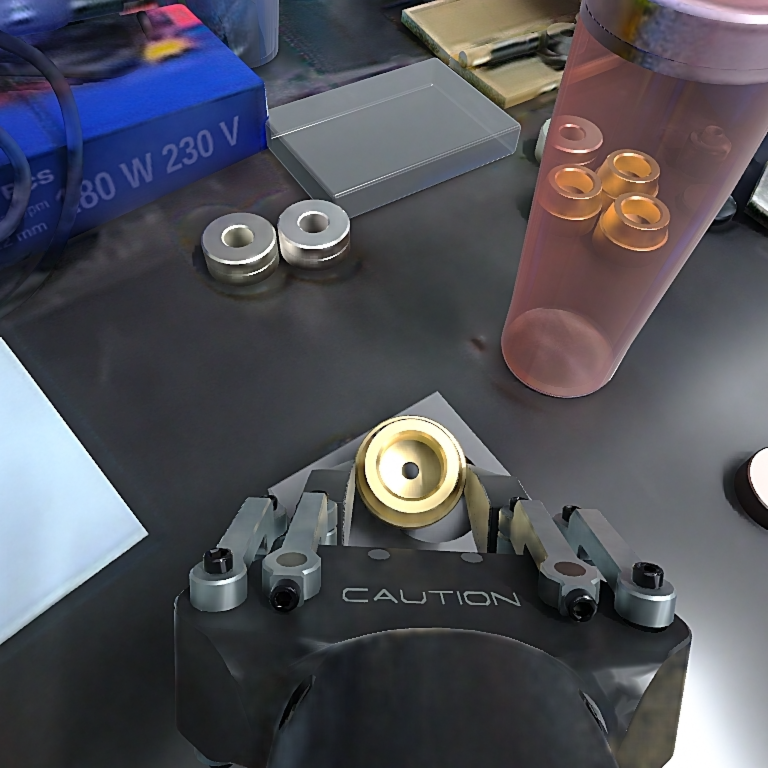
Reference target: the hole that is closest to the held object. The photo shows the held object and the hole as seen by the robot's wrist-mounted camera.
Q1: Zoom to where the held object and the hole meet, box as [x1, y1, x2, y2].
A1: [280, 370, 540, 630]
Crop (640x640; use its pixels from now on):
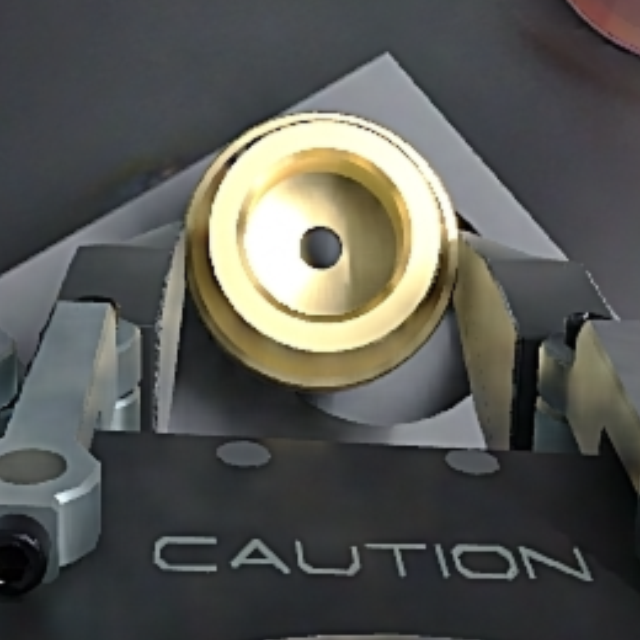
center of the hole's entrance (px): [378, 298]

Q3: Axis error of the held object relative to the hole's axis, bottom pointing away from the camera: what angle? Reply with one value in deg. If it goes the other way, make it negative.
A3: +18

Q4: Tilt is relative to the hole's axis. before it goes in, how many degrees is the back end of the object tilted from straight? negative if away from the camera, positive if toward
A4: +18°
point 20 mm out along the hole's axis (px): [391, 241]
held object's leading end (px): [316, 259]
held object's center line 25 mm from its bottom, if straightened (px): [329, 181]
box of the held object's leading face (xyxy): [186, 131, 447, 394]
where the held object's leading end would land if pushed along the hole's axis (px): [312, 285]
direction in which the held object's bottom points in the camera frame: [0.00, 0.27, 0.96]
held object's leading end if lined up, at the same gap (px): [384, 273]
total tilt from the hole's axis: 18°
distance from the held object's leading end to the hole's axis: 10.5 mm
